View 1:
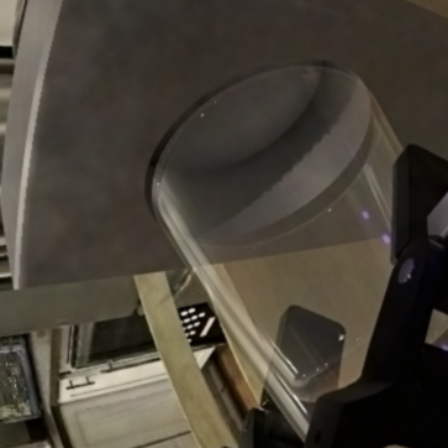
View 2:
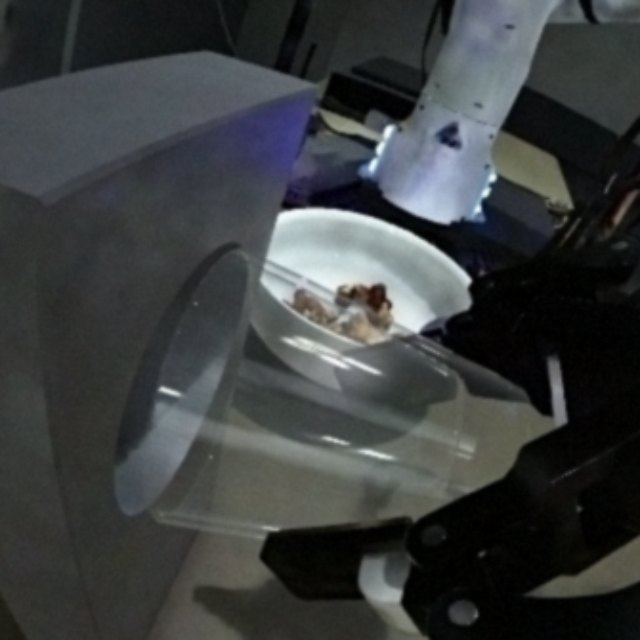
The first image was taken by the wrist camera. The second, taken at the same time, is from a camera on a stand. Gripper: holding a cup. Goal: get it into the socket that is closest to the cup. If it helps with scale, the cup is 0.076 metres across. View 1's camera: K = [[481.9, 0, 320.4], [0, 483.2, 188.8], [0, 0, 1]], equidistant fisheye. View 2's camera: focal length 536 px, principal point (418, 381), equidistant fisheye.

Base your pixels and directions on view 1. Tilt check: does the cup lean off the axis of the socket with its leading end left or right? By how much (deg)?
right, 1°
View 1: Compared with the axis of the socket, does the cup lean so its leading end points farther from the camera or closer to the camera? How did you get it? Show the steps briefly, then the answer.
Leading end at (272, 170)
50 mm back along its center line: (351, 305)
If it were straight, that would be at (357, 308)
The difference has a component of 4.2 px closer to the camera
At about 0.96 px/mm, that's 4.2 / 0.96 = 4.4 mm
Its rear end leans asin(4.4 / 50) = 5° that way, so its leading end points farther from the camera
Answer: farther
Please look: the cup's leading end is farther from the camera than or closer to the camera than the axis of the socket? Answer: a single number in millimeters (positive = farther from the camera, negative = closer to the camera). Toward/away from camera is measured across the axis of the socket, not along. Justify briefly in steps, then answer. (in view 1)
View 1: leading end at (272, 170), socket at (264, 161)
View 2: leading end at (203, 386), socket at (187, 380)
Let g be the gap along the axis, d the offset away from view 1's camera, and s the offset to the right in view 1
s ≈ 0.6 mm
In view 1 it looks 3.7 mm out along the axis: 0.82 g + 0.57 d = 3.7
In view 2 it looks -0.5 mm across the axis (down is positive): 1.0 d - 0.04 s = -0.5
Solving: g = 4.8 mm, d = -0.5 mm
Answer: -0.5
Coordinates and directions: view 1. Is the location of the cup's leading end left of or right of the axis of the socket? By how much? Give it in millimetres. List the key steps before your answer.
Leading end at (272, 170), socket at (264, 161)
Gap along the axis ≈ 4.8 mm
Pushed straight in, it lands at (266, 159)
Its miss has a component of 2.0 px right
Scale that way ≈ 3.2 px/mm
Offset = 2.0 / 3.2 = 0.6 mm
Answer: right, 0.6 mm
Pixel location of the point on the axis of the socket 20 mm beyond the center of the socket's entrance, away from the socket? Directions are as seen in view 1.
(294, 209)
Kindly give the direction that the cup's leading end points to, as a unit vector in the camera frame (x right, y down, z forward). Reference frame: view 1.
[-0.45, -0.70, 0.55]
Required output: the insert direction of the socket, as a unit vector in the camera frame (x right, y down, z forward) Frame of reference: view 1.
[-0.49, -0.73, 0.47]
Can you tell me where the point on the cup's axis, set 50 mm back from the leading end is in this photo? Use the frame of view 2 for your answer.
(380, 441)
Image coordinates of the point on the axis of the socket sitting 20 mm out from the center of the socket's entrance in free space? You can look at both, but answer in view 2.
(253, 409)
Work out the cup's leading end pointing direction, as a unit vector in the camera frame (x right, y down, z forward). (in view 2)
[-0.95, -0.29, -0.12]
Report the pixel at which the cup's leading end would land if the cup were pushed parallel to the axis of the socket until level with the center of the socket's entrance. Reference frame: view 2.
(188, 379)
